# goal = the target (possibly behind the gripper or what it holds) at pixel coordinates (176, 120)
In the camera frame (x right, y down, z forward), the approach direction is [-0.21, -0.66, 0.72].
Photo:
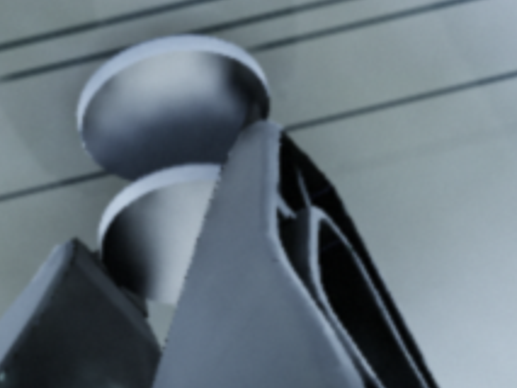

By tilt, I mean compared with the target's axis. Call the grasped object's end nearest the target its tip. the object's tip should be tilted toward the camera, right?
yes

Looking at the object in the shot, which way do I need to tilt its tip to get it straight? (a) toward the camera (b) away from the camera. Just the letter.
a

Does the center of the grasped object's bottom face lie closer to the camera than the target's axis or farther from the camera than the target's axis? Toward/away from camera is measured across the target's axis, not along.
farther

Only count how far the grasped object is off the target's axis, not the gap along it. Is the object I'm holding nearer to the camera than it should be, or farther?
It's farther than it should be.

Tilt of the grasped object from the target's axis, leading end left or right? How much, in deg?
4° right
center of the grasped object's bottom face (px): (192, 222)
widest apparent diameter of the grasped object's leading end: 187 px
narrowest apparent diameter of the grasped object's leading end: 124 px
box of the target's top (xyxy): [81, 49, 270, 186]
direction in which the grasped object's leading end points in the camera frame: [-0.13, -0.66, 0.74]
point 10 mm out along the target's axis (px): (193, 192)
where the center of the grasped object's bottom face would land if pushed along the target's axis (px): (186, 195)
